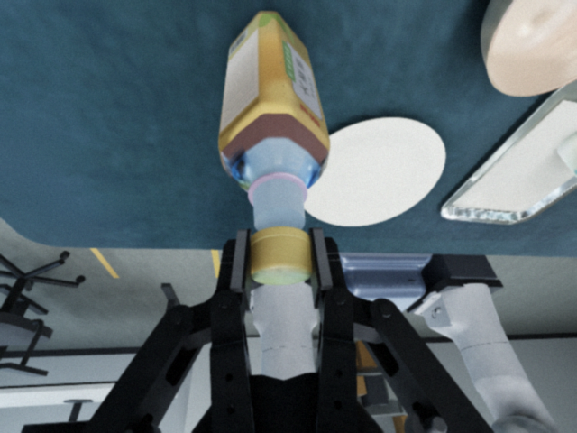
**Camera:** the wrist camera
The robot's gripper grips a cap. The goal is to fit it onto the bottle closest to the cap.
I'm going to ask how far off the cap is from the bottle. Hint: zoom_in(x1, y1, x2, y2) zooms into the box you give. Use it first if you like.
zoom_in(200, 190, 320, 310)
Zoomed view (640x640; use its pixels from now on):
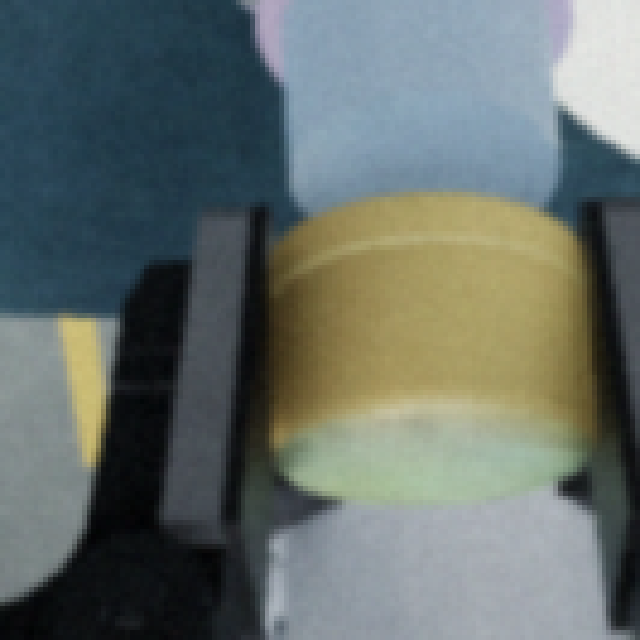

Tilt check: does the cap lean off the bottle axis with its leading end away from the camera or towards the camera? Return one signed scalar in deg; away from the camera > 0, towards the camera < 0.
-8

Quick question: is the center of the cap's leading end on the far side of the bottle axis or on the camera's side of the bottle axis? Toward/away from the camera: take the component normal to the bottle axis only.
Far side

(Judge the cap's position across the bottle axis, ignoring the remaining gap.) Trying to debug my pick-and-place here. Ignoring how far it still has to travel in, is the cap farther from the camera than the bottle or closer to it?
Farther
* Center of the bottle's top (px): (425, 177)
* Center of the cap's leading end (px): (426, 263)
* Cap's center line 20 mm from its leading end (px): (432, 452)
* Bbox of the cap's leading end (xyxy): [269, 190, 582, 324]
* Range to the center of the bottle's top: 14.9 cm
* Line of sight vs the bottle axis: 54 deg
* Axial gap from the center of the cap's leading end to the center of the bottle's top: 4 mm
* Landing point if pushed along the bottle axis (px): (424, 229)
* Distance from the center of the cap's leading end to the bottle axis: 9 mm
